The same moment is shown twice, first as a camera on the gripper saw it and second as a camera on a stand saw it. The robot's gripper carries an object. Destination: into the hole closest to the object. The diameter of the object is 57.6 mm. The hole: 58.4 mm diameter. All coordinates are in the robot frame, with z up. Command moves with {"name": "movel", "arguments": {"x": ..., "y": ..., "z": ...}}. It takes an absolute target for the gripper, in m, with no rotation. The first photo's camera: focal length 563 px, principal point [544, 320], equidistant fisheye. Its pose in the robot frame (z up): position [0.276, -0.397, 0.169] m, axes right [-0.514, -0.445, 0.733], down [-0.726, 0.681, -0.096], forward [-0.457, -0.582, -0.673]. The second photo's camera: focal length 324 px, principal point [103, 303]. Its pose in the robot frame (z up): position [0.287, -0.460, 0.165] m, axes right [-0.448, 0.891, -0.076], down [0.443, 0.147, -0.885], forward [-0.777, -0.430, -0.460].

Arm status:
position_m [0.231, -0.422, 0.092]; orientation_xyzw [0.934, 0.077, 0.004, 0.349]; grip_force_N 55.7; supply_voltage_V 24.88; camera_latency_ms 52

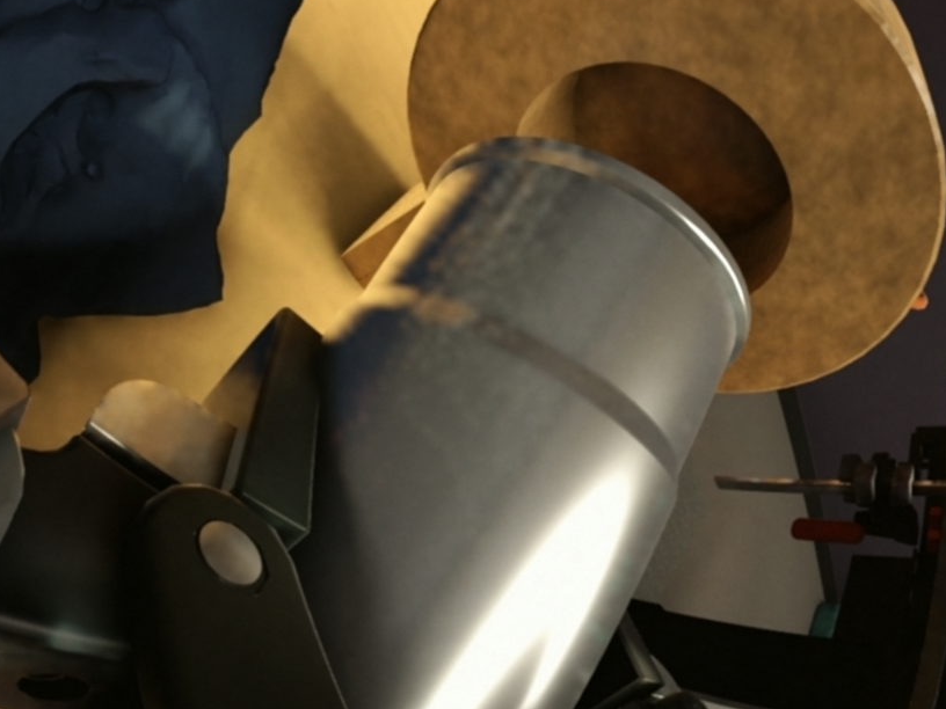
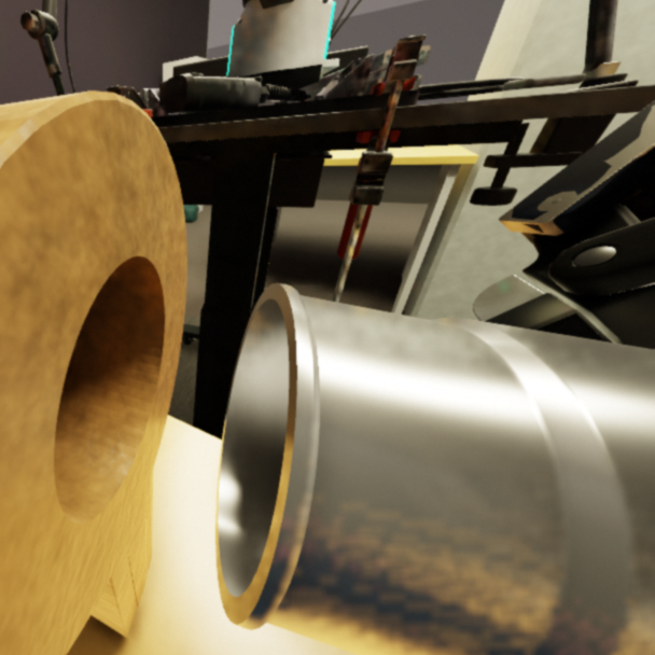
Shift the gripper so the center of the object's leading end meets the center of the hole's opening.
{"name": "movel", "arguments": {"x": 0.229, "y": -0.448, "z": 0.094}}
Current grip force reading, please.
55.7 N
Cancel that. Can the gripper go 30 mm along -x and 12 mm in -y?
{"name": "movel", "arguments": {"x": 0.201, "y": -0.434, "z": 0.092}}
